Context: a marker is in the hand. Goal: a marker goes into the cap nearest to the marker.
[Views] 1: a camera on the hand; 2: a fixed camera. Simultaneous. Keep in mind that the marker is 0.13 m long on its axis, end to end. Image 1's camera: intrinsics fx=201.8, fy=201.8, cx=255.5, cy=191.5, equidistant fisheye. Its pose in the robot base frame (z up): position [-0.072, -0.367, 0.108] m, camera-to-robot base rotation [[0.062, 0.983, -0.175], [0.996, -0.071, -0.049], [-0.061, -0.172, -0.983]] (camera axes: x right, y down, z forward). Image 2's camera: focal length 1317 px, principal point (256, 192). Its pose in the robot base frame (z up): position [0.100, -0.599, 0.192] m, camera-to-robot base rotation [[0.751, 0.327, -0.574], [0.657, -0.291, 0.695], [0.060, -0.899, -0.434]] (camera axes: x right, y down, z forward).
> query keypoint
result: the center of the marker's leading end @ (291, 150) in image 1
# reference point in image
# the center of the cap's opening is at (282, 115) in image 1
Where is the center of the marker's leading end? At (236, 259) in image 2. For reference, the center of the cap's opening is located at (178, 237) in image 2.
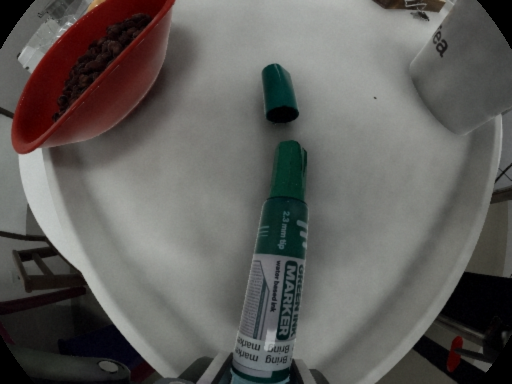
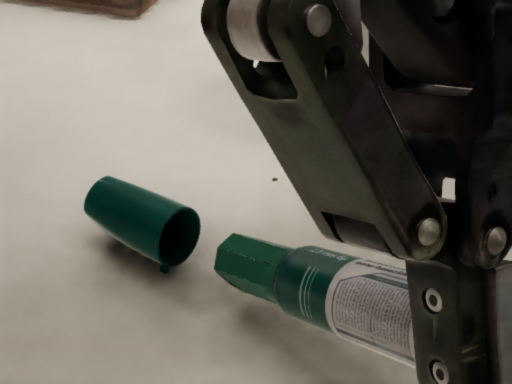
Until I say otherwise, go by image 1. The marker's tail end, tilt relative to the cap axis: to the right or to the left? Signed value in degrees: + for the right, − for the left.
-10
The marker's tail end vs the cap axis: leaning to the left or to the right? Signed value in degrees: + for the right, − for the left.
-10
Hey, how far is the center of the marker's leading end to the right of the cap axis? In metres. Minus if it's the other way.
0.0025
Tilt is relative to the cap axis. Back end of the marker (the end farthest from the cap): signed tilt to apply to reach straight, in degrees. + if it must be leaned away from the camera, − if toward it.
16°
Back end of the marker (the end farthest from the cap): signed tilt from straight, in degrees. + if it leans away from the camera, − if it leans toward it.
-16°
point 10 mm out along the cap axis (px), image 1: (284, 131)
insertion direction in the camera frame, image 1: [-0.06, -0.98, 0.18]
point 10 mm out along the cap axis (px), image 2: (204, 249)
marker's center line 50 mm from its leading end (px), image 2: (354, 298)
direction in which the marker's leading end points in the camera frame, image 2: [-0.59, -0.15, 0.79]
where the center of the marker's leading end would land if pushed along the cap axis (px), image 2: (185, 234)
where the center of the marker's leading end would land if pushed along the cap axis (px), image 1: (286, 115)
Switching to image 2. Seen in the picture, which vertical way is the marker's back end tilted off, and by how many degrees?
Up, 4°
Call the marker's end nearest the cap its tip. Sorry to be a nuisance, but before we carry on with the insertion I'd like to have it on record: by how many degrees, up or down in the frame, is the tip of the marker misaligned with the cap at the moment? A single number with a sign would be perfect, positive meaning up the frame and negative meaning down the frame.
-4°
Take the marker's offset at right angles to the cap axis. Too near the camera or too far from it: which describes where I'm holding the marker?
Too far from it.
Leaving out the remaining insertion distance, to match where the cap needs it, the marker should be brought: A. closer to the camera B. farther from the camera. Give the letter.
A
